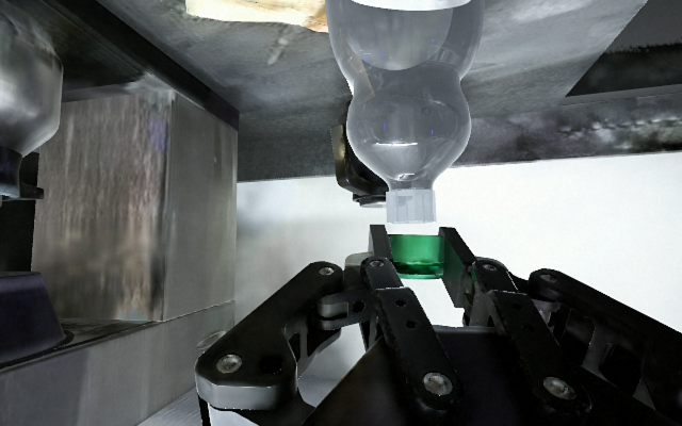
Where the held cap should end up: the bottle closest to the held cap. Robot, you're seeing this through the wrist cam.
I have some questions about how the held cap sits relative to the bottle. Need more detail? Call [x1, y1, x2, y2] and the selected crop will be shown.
[370, 170, 480, 280]
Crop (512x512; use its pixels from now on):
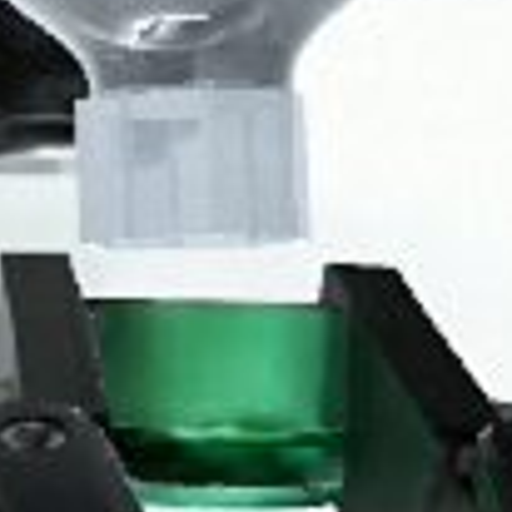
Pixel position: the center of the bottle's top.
(194, 244)
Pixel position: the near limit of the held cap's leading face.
(197, 297)
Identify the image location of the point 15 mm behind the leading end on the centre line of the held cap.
(196, 446)
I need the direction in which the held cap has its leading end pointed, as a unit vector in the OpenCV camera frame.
[0.02, -1.00, 0.08]
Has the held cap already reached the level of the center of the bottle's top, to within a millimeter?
No
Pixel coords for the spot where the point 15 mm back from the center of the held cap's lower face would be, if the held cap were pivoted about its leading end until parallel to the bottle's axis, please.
(201, 446)
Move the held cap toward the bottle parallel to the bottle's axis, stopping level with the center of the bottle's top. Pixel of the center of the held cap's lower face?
(195, 239)
